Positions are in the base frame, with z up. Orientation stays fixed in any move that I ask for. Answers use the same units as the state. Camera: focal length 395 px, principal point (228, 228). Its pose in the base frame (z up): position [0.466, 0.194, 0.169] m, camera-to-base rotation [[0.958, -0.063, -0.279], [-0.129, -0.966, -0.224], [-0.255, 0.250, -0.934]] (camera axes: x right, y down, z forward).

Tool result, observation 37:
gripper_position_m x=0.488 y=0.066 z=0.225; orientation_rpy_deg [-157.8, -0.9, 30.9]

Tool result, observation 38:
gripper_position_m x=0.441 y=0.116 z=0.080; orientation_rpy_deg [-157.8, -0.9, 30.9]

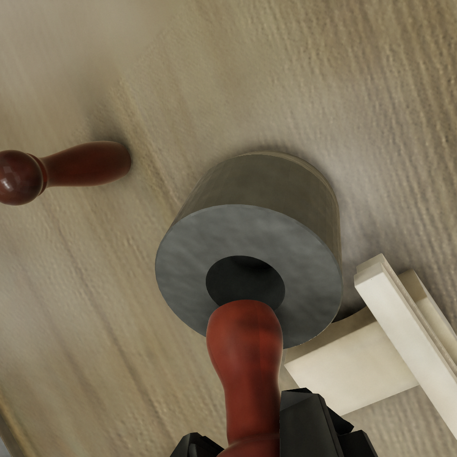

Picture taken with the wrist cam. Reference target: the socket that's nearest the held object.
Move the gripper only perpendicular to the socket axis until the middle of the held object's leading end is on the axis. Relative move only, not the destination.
x=0.002 y=0.009 z=0.003
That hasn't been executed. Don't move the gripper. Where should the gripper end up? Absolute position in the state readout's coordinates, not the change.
x=0.441 y=0.116 z=0.080
